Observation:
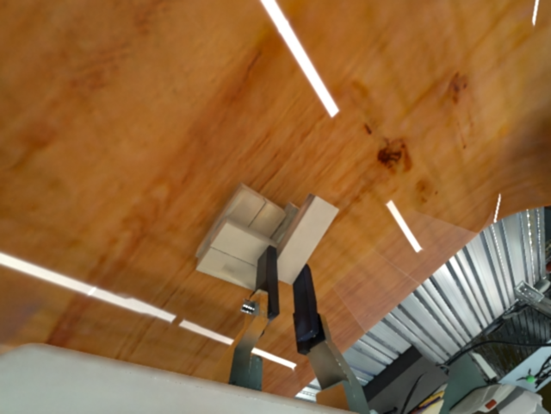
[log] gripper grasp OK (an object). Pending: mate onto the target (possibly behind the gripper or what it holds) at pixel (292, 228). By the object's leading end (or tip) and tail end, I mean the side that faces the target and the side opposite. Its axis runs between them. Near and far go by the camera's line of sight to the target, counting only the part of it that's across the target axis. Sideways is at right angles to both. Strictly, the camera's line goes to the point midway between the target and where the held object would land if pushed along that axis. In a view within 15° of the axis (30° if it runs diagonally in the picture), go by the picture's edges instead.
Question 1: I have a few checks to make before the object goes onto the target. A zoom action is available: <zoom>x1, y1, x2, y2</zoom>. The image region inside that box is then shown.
<zoom>240, 170, 350, 280</zoom>
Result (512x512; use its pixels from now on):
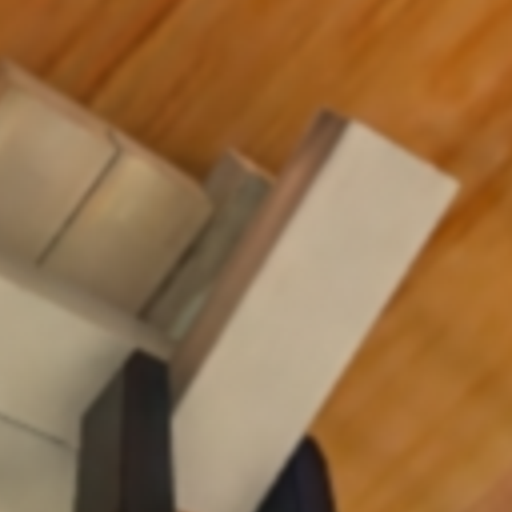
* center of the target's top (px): (240, 272)
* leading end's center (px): (267, 305)
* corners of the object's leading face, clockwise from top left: (319, 104), (421, 164), (220, 486), (116, 443)
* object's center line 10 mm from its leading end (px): (284, 327)
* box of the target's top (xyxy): [142, 167, 337, 367]
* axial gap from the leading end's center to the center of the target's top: 17.3 mm
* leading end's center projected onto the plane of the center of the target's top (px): (236, 264)
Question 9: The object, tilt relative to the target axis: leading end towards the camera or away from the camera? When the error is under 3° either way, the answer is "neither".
away
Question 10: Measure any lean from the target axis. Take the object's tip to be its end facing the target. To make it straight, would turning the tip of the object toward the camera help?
Yes
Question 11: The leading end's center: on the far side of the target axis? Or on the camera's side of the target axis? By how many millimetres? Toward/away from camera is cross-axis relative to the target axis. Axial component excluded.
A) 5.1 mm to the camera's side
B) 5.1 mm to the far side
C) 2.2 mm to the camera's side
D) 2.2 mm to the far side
C
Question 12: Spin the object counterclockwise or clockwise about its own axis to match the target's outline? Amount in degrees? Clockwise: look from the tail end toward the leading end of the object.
3° clockwise
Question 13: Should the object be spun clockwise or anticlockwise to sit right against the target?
clockwise
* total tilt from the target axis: 8°
